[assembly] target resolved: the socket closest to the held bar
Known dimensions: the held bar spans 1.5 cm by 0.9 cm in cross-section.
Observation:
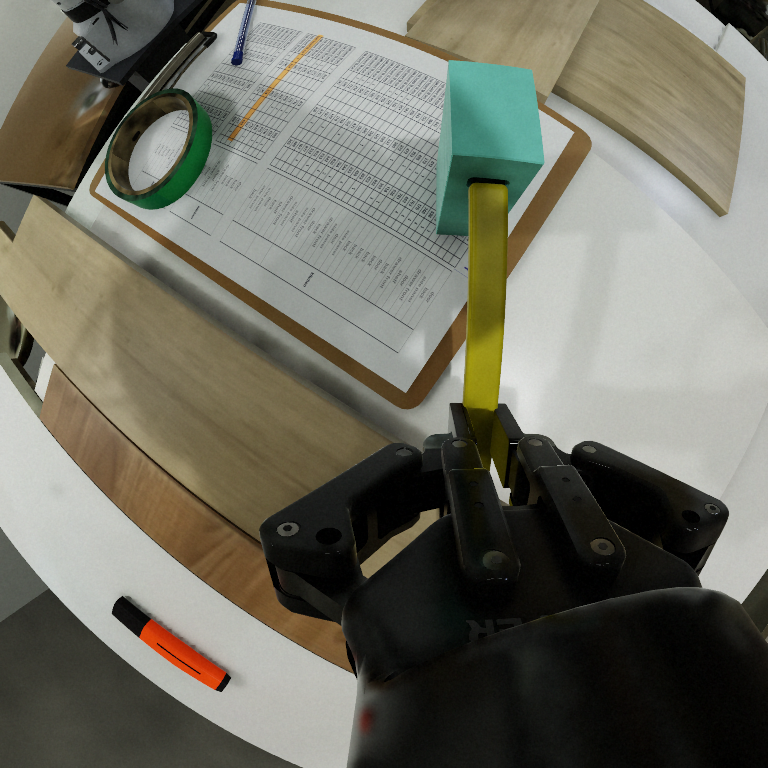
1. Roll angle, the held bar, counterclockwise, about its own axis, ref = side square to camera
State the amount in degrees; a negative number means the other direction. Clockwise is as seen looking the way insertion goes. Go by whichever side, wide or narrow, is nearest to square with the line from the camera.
-10
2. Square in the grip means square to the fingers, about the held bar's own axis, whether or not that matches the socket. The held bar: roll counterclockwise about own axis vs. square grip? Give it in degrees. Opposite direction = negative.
0
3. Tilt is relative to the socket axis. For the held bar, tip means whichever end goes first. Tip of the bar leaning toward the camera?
Yes
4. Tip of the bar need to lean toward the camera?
No
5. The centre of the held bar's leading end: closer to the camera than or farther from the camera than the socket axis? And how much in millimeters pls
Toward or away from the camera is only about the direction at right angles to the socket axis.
closer, 2.2 mm
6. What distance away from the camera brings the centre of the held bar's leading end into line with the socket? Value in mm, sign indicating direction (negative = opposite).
2.2
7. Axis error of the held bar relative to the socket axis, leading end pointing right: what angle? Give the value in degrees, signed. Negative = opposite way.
1
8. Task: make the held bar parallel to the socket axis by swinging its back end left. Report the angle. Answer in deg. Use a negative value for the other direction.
-1
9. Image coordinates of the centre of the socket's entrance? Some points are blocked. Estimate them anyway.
(487, 184)
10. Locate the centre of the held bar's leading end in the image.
(487, 184)
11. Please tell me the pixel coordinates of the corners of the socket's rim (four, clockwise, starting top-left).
(468, 176), (511, 180), (505, 191), (465, 187)
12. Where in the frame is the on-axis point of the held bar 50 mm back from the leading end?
(486, 308)
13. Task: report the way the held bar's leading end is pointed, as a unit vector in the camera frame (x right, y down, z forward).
[-0.01, -0.94, -0.34]
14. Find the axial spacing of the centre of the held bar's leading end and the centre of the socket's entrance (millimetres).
1.2 mm
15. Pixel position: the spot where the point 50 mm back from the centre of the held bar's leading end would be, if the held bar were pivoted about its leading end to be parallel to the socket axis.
(488, 308)
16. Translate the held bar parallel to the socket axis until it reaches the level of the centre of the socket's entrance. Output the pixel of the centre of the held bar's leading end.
(487, 181)
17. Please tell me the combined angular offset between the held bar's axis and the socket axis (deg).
14 deg
